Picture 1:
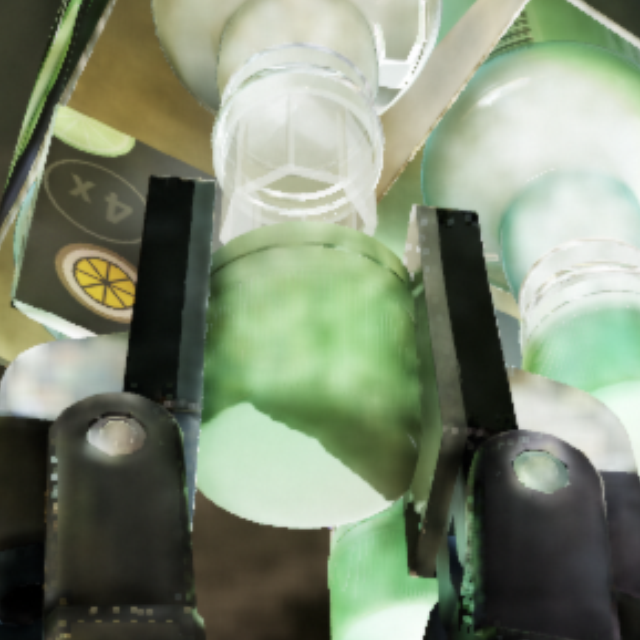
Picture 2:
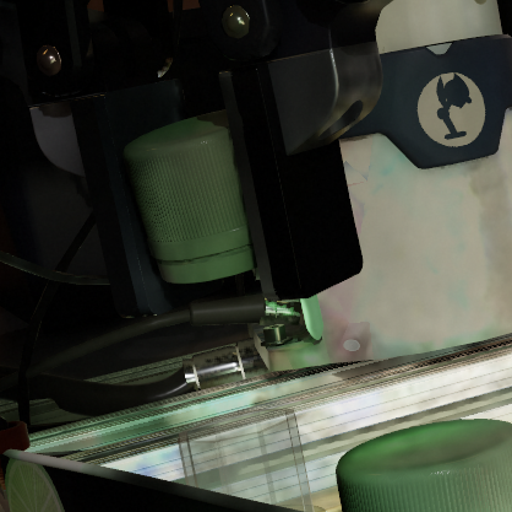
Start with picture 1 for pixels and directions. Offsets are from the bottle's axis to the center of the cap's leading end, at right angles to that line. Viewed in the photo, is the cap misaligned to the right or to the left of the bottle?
Right
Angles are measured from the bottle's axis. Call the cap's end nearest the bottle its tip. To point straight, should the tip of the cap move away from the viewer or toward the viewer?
away
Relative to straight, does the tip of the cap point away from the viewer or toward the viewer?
toward
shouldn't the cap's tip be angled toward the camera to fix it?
no
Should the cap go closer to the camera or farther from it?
Farther
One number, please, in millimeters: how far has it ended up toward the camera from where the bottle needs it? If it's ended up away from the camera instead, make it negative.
+9.1 mm
